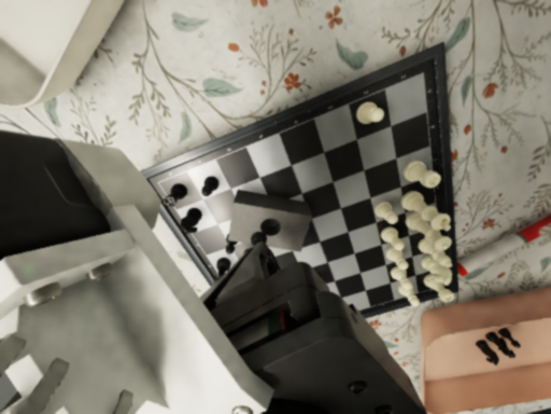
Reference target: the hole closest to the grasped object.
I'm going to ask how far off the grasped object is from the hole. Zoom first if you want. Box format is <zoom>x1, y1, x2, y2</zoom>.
<zoom>210, 180, 320, 290</zoom>
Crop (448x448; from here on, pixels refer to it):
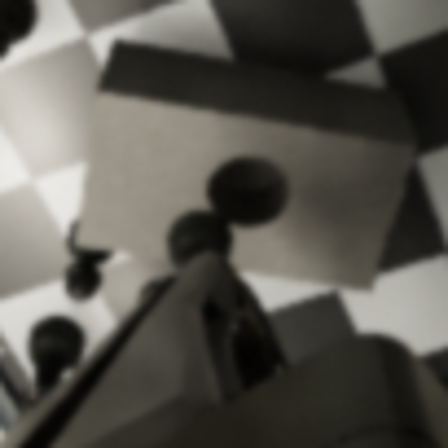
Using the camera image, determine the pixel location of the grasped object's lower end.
(200, 236)
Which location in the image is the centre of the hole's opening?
(248, 192)
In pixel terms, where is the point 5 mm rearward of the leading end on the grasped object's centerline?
(199, 251)
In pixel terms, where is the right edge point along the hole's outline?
(289, 193)
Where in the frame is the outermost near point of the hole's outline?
(249, 156)
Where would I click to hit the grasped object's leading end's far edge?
(200, 263)
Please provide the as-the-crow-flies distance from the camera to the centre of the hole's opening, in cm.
19.0 cm
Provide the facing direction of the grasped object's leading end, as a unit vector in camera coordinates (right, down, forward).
[-0.02, -0.43, 0.90]
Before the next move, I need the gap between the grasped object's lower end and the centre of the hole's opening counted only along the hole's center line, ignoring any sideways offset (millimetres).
12.3
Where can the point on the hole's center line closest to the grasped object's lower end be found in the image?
(248, 226)
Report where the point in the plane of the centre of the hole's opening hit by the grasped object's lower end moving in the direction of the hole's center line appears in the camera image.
(203, 201)
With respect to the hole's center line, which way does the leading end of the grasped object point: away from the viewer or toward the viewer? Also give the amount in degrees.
Hard to tell from this view: somewhere between 25° toward and 8° away. I'd look again from closer, or from another side.
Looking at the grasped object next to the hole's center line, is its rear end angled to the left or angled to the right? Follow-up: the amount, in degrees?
Hard to tell from this view: somewhere between 24° left and 8° right. A closer look or another angle would help.
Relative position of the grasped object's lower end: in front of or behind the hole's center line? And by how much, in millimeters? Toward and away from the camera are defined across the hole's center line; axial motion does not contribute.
2.4 mm behind
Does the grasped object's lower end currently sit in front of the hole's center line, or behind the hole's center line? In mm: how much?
2.4 mm behind
